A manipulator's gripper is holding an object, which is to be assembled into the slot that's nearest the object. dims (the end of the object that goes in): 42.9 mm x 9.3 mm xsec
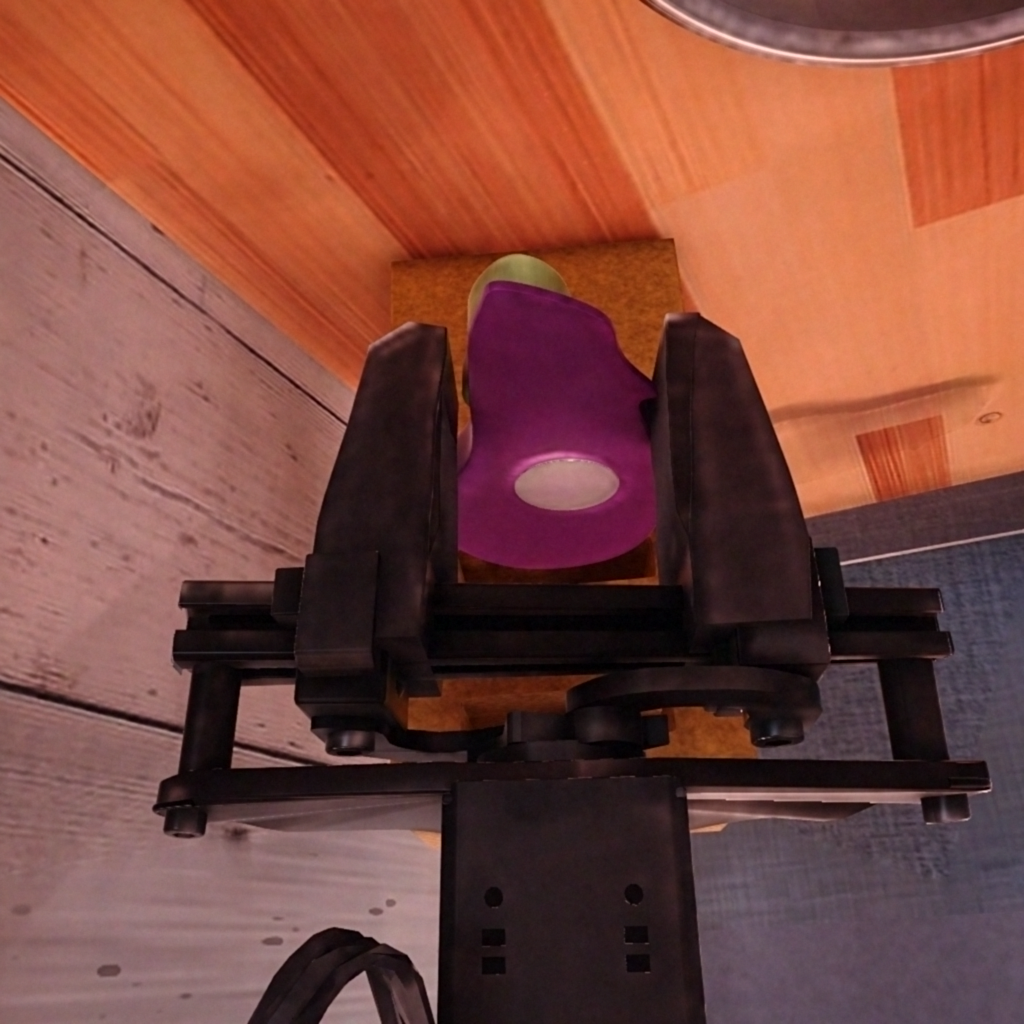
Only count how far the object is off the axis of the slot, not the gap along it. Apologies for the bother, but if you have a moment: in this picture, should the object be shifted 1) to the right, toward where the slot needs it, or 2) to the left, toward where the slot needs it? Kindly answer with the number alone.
1
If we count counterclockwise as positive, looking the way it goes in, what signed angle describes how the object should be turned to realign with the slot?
2°
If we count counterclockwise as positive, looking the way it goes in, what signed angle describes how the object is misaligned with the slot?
-2°
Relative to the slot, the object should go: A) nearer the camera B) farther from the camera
B
